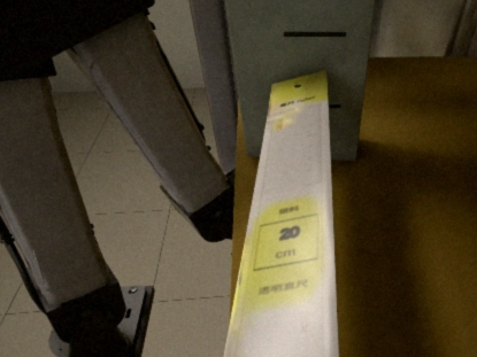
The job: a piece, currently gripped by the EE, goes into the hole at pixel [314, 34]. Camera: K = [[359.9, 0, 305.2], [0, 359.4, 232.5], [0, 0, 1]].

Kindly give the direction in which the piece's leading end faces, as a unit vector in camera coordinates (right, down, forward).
[0.02, -0.73, 0.68]
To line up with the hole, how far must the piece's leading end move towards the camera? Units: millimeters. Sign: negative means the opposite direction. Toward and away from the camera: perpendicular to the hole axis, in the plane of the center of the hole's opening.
26.3
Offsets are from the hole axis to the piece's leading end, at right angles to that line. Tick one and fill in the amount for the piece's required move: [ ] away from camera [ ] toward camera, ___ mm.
Toward camera, 26.3 mm
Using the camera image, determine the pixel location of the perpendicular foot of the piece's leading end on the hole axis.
(314, 35)
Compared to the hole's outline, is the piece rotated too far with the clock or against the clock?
against
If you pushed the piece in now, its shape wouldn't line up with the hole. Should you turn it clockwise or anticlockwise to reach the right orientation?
Turn it clockwise.
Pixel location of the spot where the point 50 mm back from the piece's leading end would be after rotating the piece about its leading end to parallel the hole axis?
(296, 115)
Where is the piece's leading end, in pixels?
(298, 78)
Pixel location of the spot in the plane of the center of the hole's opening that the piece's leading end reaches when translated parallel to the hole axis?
(298, 76)
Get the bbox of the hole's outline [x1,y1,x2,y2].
[283, 31, 345, 36]
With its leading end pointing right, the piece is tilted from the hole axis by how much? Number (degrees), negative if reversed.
0.4
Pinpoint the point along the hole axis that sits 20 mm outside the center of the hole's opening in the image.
(315, 46)
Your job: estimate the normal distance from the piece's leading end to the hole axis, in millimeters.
27.9 mm
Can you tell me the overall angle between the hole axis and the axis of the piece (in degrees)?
0.5°
